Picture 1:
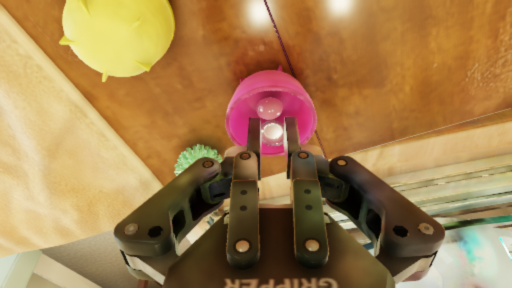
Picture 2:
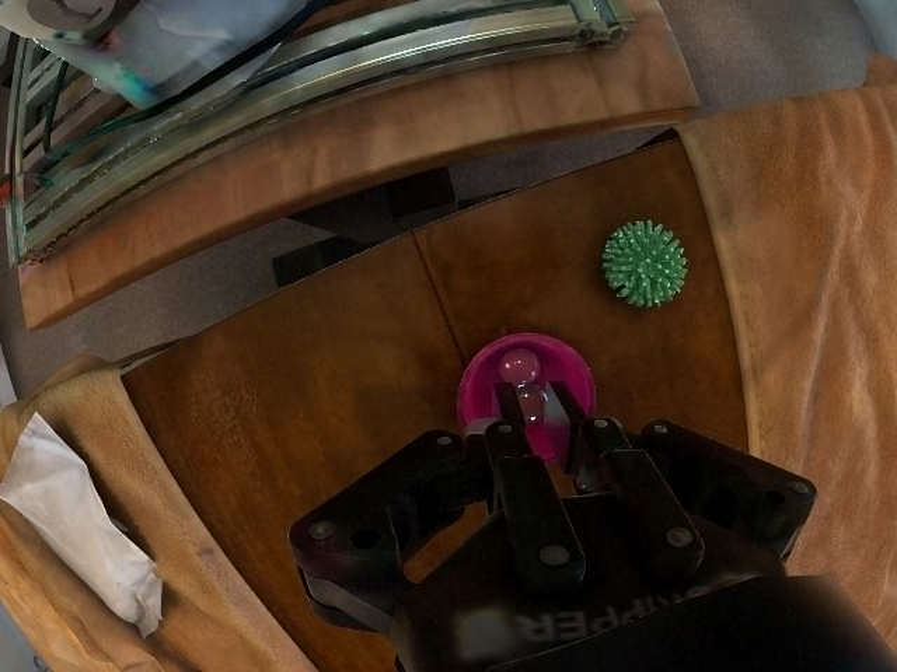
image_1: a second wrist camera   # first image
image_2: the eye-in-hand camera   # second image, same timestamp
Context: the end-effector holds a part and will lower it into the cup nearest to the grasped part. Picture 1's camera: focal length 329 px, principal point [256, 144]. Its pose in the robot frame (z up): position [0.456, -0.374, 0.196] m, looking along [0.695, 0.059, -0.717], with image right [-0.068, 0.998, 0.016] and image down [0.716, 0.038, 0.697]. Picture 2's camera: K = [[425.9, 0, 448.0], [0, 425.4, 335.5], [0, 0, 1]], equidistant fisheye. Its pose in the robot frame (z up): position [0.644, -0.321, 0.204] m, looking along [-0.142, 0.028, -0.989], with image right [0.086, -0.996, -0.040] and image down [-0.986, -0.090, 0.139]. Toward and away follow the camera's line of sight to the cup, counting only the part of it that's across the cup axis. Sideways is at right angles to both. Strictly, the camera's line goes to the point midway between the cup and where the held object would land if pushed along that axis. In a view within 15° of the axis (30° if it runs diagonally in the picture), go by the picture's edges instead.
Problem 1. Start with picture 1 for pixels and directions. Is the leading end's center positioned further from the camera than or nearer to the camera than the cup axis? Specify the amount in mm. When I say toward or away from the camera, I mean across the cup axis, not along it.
Further, 3.0 mm
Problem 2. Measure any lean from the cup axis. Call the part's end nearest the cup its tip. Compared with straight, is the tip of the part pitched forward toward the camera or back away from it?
The tip is pitched back away from the camera.
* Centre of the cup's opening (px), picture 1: [271, 125]
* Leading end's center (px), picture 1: [273, 131]
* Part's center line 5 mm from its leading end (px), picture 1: [273, 135]
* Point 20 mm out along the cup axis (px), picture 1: [272, 147]
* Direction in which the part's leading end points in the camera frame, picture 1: [0.03, -0.53, 0.84]
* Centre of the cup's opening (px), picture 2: [528, 405]
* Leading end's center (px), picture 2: [526, 400]
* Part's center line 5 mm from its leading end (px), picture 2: [528, 406]
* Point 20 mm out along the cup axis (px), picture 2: [535, 421]
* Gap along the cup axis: 2.3 mm
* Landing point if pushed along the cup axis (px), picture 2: [525, 398]
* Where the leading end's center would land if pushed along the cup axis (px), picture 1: [273, 128]
